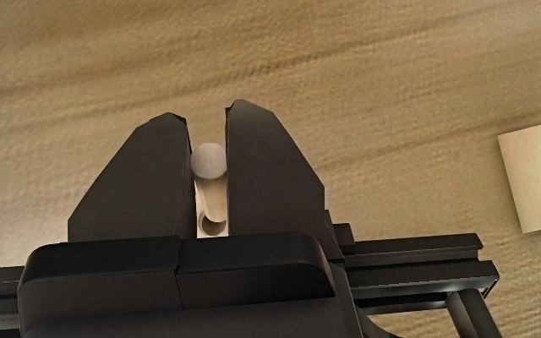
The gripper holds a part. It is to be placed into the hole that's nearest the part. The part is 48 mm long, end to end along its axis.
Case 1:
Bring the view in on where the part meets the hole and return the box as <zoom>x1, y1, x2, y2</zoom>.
<zoom>150, 150, 250, 250</zoom>
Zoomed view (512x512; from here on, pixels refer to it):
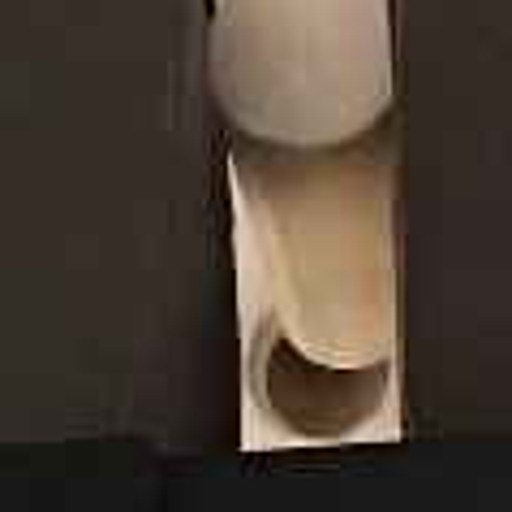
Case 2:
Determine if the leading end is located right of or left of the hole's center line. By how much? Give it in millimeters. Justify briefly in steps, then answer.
Leading end at [348, 301], hole at [319, 368]
Gap along the axis ≈ 4.6 mm
Pushed straight in, it lands at [349, 306]
Its miss has a component of 29.2 px right
Scale that way ≈ 14.85 px/mm
Offset = 29.2 / 14.85 = 2.0 mm
So: 2.0 mm right
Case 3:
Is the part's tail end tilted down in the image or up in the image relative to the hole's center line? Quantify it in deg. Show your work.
Leading end at [348, 301]
30 mm back along its center line: [324, 165]
If it were straight, that would be at [339, 259]
The difference has a component of 94.9 px up in the image
At about 18.98 px/mm, that's 94.9 / 18.98 = 5.0 mm
Its tail end leans asin(5.0 / 30) = 10° that way, so its leading end points down in the image
So: 10° up
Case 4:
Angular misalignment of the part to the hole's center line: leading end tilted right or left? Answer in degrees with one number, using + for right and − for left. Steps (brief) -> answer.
Leading end at [348, 301]
30 mm back along its center line: [324, 165]
If it were straight, that would be at [339, 259]
The difference has a component of 16.9 px left
At about 19.06 px/mm, that's 16.9 / 19.06 = 0.9 mm
Its tail end leans asin(0.9 / 30) = 2° that way, so its leading end points right
So: +2
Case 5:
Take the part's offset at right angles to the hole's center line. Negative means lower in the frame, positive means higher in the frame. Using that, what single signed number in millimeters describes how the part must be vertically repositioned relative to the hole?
-4.2 mm
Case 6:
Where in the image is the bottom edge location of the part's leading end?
[346, 371]
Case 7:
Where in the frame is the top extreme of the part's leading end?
[350, 232]
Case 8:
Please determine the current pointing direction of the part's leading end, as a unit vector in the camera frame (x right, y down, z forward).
[-0.07, 0.33, 0.94]
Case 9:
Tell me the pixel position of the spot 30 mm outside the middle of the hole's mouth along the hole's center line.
[303, 344]
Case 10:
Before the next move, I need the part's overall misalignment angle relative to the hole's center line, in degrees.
10
